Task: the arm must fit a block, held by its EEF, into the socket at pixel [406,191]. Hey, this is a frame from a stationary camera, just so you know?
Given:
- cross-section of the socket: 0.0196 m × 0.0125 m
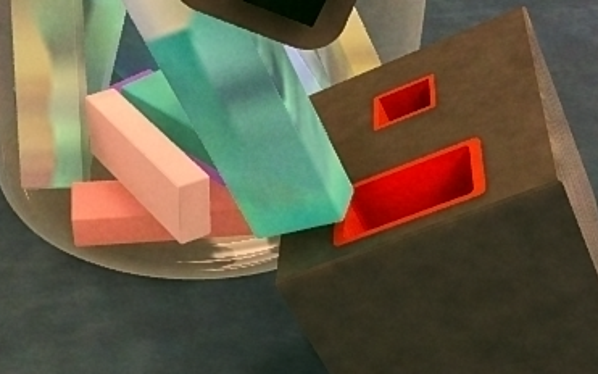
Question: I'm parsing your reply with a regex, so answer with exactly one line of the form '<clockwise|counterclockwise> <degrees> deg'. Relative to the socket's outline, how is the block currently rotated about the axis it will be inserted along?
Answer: clockwise 12 deg
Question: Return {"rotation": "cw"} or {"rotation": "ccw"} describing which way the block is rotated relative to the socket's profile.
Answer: {"rotation": "cw"}
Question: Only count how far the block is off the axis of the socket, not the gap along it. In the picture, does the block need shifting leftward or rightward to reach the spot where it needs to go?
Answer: It needs shifting rightward.
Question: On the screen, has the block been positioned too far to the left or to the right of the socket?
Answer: It has been positioned too far to the left.
